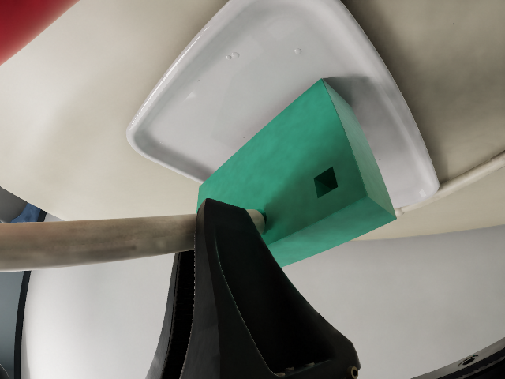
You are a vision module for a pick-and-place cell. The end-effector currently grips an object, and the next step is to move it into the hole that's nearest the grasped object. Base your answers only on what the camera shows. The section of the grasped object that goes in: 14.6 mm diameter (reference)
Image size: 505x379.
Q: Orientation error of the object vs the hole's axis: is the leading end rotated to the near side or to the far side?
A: Far side
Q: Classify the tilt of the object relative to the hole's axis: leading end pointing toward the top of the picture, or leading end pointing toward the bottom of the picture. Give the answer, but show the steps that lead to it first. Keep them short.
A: Leading end at (256, 223)
50 mm back along its center line: (167, 234)
If it were straight, that would be at (164, 189)
The difference has a component of 39.2 px toward the bottom of the picture
At about 2.49 px/mm, that's 39.2 / 2.49 = 15.7 mm
Its back end leans asin(15.7 / 50) = 18° that way, so its leading end points toward the top of the picture
Answer: Up
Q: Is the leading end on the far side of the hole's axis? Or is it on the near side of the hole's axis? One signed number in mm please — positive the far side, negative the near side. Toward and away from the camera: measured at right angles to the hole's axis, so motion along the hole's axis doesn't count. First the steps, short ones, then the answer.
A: Leading end at (256, 223), hole at (256, 222)
Gap along the axis ≈ 2.5 mm
Pushed straight in, it lands at (260, 224)
Its miss has a component of 3.7 px to the near side
Scale that way ≈ 1.14 px/mm
Offset = 3.7 / 1.14 = 3.2 mm
Answer: -3.2
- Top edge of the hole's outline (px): (261, 208)
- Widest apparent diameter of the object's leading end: 27 px
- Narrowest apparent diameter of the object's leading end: 20 px
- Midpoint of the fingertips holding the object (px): (215, 229)
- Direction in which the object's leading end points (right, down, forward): [0.68, 0.00, 0.73]
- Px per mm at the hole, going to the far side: 1.1
